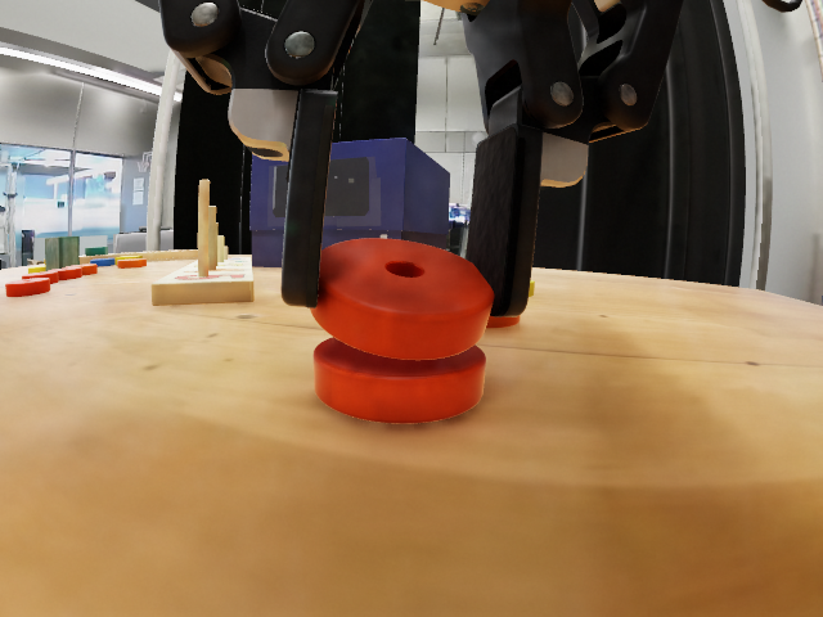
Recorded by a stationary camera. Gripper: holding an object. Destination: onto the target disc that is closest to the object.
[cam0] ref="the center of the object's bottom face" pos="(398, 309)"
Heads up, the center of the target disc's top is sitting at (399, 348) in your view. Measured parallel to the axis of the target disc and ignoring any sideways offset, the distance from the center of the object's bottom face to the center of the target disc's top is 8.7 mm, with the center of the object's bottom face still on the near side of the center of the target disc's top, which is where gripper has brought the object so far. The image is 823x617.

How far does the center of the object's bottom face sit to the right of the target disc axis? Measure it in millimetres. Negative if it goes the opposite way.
-0.6
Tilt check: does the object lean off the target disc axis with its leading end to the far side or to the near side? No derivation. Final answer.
far side
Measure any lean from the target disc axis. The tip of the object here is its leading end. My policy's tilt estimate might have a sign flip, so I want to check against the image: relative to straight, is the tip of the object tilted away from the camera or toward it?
The tip is tilted away from the camera.
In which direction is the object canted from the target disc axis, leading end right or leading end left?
left
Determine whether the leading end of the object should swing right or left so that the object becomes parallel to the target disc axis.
right
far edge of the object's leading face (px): (402, 274)
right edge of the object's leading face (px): (483, 320)
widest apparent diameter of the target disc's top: 173 px
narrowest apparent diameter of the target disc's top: 49 px
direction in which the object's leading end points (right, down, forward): [-0.16, 0.87, 0.47]
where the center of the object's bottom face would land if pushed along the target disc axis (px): (396, 349)
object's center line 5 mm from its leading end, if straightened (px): (398, 285)
